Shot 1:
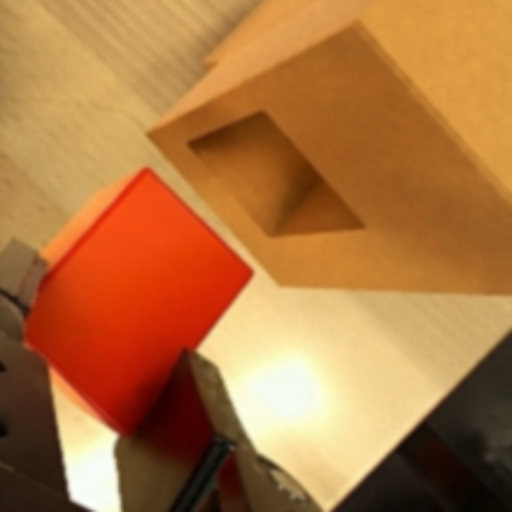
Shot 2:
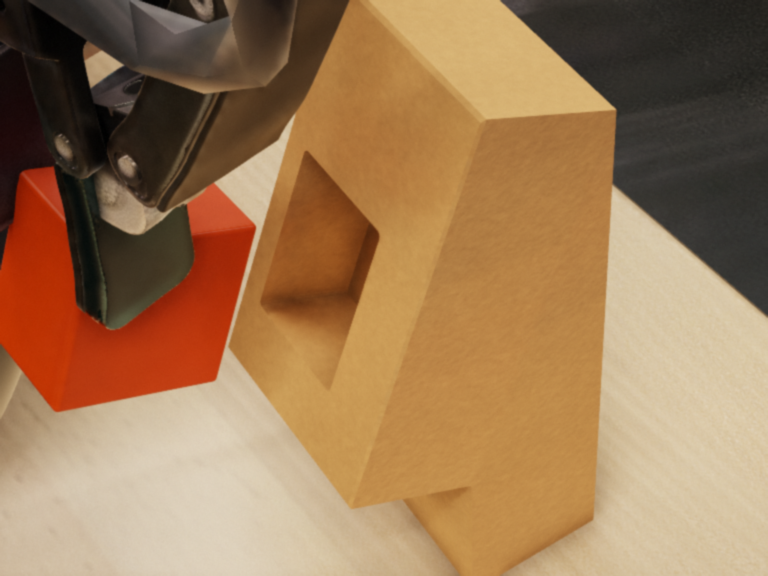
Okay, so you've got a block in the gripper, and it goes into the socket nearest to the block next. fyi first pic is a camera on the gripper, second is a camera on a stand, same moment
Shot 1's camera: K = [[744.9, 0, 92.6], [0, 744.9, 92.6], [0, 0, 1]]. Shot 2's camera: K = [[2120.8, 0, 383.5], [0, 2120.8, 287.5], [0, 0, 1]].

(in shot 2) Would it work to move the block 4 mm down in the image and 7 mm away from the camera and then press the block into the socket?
Not yet. That move goes the wrong way. Tilt the block's tail end 2° up in the image and 3° away from the camera, pivoting on its leading end. Shift the block 4 mm down in the image and 7 mm towards the camera. Then push it straight in.

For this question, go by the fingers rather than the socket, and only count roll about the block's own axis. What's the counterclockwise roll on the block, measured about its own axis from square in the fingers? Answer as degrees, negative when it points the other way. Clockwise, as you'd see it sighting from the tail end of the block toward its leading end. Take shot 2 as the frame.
-3
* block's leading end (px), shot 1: (168, 226)
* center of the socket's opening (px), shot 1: (266, 181)
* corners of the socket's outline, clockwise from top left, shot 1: (184, 143), (263, 109), (368, 228), (268, 237)
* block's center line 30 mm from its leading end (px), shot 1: (68, 344)
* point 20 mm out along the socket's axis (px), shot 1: (203, 247)
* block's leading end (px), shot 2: (201, 266)
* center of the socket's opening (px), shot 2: (317, 271)
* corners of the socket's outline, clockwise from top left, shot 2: (305, 148), (381, 234), (329, 393), (259, 304)
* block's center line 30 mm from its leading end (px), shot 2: (65, 287)
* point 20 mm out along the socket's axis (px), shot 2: (229, 281)
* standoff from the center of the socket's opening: 22 mm
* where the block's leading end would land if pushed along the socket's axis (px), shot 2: (297, 255)
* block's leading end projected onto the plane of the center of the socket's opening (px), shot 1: (239, 155)

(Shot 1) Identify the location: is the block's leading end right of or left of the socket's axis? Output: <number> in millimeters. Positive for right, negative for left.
-8
